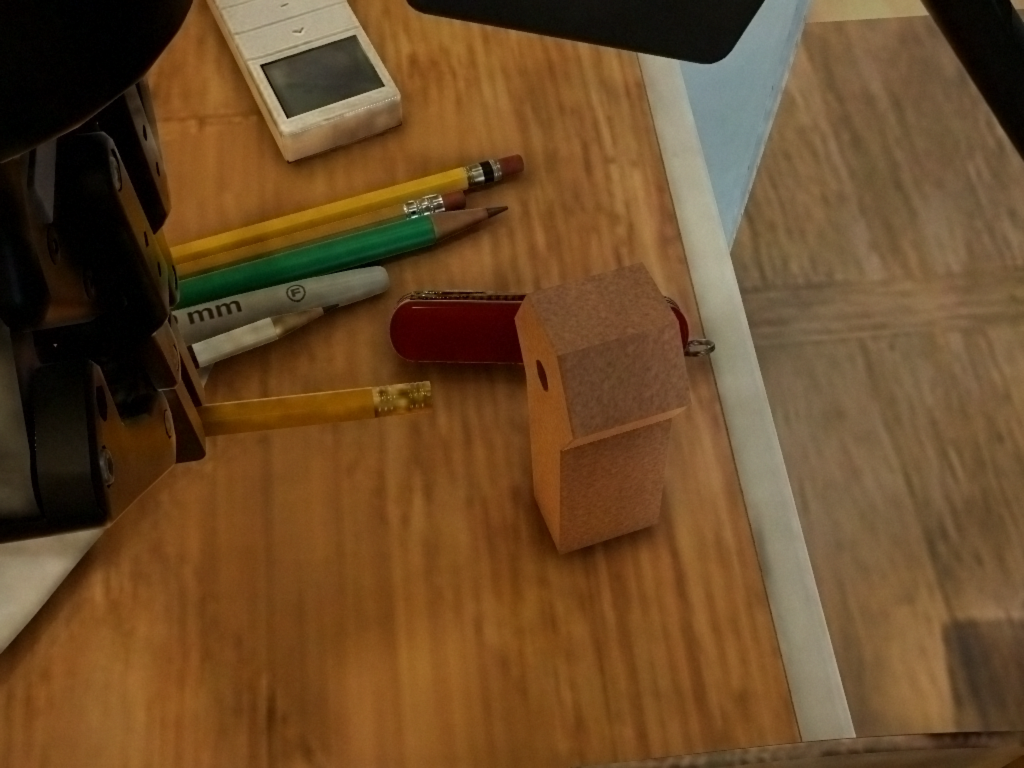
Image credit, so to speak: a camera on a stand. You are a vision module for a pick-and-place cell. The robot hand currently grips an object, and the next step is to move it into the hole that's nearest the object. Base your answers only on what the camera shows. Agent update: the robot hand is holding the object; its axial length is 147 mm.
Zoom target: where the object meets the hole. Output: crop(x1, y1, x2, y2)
crop(250, 180, 650, 580)
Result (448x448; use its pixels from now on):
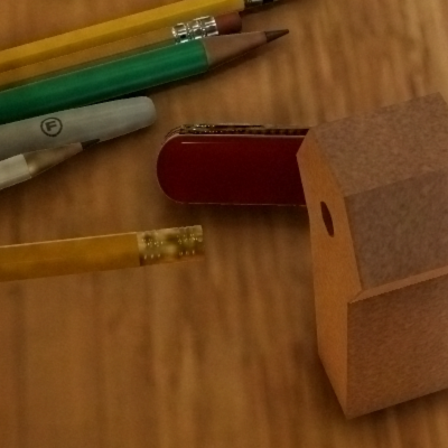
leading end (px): (202,242)
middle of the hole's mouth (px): (327,219)
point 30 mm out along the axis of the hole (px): (193,257)
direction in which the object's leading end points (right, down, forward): [0.99, -0.11, 0.13]
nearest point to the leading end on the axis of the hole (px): (204,254)
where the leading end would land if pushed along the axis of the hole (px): (327,206)

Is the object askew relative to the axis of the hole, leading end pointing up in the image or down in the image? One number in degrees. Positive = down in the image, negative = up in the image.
10

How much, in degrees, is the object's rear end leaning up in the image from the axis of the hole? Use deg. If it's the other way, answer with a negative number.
10

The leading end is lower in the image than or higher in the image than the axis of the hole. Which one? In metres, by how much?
higher, 0.0026 m

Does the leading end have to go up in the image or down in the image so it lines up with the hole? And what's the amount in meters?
down, 0.0026 m

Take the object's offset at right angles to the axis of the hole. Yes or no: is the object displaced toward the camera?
Yes

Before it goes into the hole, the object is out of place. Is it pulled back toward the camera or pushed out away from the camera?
Pulled back
